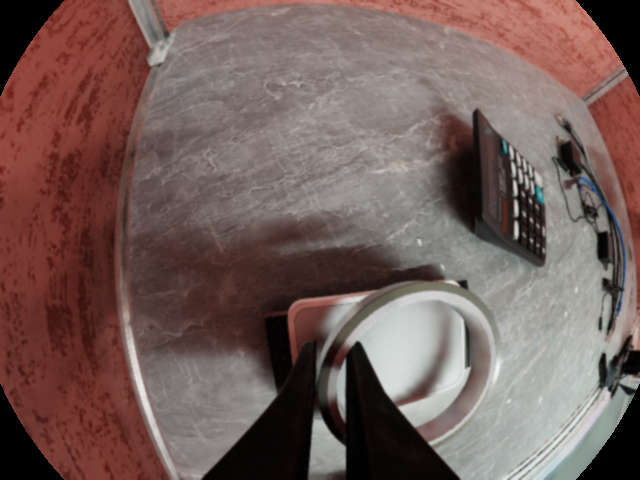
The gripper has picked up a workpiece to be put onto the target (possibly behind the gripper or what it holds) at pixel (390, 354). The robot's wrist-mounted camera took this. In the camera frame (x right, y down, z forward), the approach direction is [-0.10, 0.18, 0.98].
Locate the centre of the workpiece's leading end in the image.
[410, 370]
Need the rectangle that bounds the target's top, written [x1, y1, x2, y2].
[284, 277, 465, 426]
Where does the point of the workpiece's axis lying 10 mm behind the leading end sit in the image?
[417, 378]
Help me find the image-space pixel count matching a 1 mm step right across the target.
1.8
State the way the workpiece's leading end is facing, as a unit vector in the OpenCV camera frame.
[0.00, 0.15, 0.99]
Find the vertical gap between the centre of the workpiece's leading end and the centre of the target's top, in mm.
12.5
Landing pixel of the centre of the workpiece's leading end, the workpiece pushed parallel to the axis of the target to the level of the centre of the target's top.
[400, 363]
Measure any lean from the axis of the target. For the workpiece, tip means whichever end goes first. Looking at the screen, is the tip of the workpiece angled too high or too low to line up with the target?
Too high
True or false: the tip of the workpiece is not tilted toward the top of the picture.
False
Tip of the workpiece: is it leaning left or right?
Right.
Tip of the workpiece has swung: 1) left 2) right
2
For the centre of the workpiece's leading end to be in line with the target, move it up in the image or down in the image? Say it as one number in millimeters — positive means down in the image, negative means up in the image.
-6.1
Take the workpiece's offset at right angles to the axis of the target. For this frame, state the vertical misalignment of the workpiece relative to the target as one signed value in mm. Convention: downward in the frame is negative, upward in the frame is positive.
-6.1 mm
